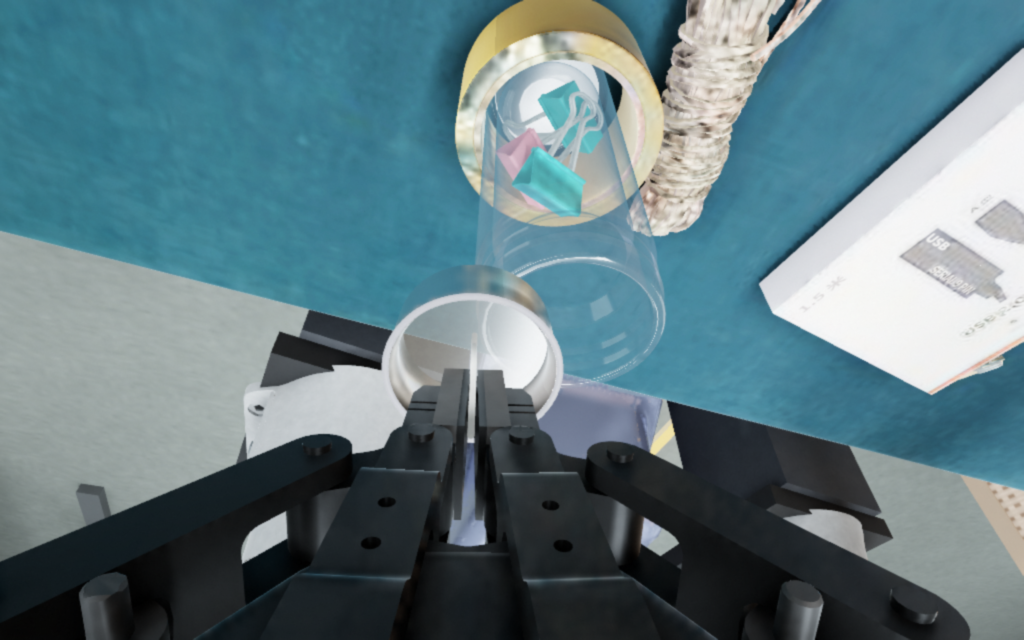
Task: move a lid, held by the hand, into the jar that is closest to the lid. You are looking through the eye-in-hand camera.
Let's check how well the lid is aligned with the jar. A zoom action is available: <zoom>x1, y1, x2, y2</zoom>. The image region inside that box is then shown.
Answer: <zoom>180, 30, 790, 640</zoom>
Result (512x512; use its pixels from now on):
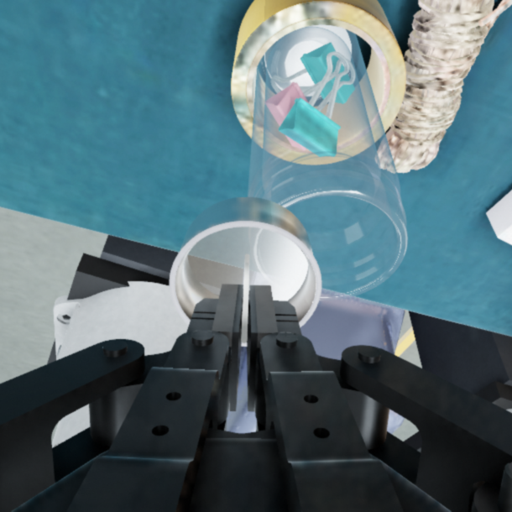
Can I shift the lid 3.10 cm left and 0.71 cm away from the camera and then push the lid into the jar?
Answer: No. That move goes the wrong way. Tilt the lid's tail end 2 deg left and 13 deg away from the camera, pivoting on its leading end. Move the lid 3.10 cm right and 0.71 cm away from the camera. Then push it straight in.
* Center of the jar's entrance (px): x=328, y=251
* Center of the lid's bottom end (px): x=247, y=254
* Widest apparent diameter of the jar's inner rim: 140 px
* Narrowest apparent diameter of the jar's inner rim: 99 px
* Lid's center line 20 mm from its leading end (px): x=246, y=286
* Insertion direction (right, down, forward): [0.00, -0.69, 0.72]
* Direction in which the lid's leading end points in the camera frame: [-0.04, -0.50, 0.86]
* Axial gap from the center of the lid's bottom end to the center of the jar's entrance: 0.82 cm
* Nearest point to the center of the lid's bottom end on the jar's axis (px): x=330, y=266
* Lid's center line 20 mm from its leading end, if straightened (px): x=244, y=296
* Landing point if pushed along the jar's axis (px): x=248, y=239
